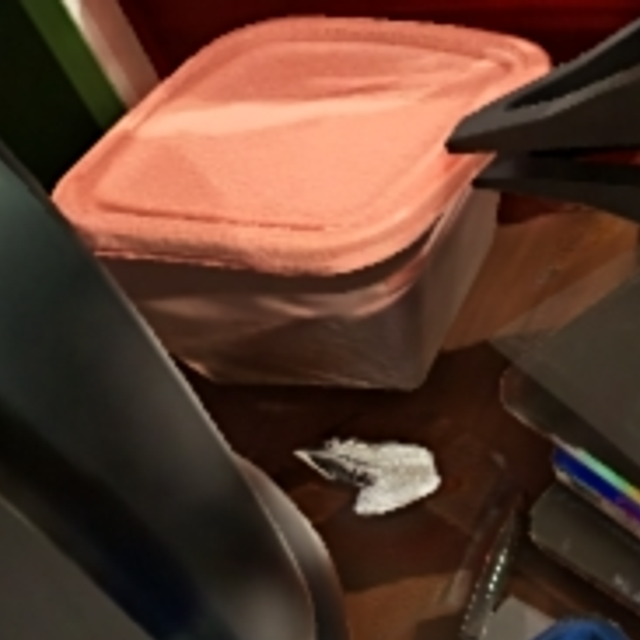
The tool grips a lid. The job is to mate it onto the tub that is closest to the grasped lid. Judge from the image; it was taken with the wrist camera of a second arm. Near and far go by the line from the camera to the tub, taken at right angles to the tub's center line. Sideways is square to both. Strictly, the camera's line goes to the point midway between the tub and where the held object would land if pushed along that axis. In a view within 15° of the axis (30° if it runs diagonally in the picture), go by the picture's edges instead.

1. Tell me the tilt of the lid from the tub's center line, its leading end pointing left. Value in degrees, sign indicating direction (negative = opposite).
6

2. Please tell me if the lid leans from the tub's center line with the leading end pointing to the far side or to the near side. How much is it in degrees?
near side, 1°

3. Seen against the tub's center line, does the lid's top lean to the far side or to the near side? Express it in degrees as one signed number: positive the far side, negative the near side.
1

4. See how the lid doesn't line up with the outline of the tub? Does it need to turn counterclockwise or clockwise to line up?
counterclockwise

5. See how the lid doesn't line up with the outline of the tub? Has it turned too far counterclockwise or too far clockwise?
clockwise

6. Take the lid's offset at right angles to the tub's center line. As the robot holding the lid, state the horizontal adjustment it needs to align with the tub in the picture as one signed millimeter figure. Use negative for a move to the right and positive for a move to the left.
+5.5 mm

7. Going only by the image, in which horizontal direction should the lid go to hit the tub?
Leftward

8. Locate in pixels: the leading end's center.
(300, 136)

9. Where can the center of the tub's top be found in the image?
(291, 170)

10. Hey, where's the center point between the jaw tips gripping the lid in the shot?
(463, 153)

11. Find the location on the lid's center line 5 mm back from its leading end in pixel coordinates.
(296, 122)

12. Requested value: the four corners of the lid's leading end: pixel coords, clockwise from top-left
(21, 251), (248, 34), (585, 66), (376, 289)

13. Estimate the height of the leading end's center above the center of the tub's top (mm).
10.1 mm

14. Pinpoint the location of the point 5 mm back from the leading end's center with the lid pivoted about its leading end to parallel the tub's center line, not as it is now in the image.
(294, 122)

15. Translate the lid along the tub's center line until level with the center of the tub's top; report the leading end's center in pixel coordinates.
(311, 162)
